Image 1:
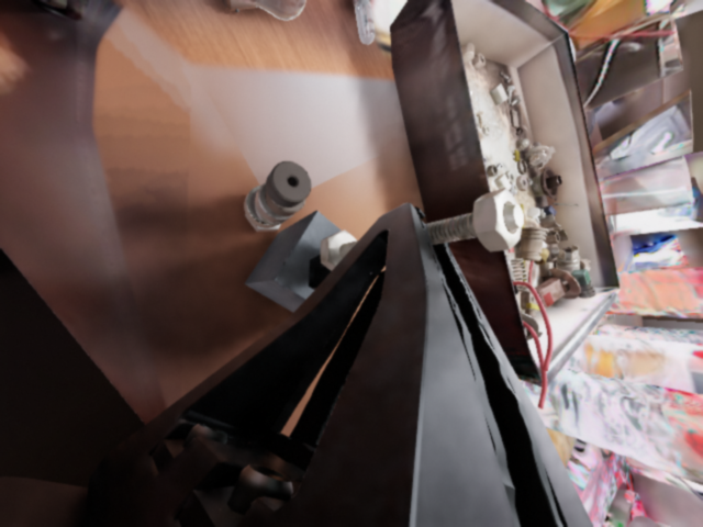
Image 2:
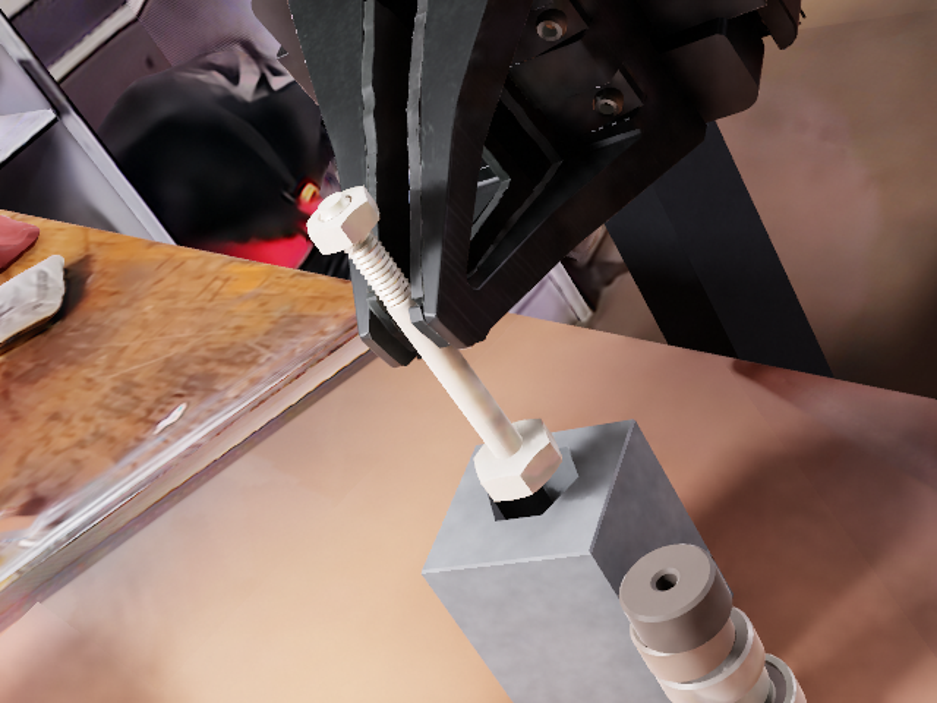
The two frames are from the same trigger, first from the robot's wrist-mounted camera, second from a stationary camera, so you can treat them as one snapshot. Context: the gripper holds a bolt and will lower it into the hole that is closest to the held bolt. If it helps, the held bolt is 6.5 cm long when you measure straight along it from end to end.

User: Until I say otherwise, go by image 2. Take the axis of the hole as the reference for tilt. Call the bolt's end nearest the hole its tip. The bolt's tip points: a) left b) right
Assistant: b
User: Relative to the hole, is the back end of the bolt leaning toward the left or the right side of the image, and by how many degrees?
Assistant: Toward the left side, 3.3 degrees
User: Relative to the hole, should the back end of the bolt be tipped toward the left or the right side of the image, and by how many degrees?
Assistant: Toward the right side, 3.3 degrees
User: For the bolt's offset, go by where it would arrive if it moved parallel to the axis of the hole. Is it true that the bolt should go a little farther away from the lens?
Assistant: Yes
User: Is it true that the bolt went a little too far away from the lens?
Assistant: No
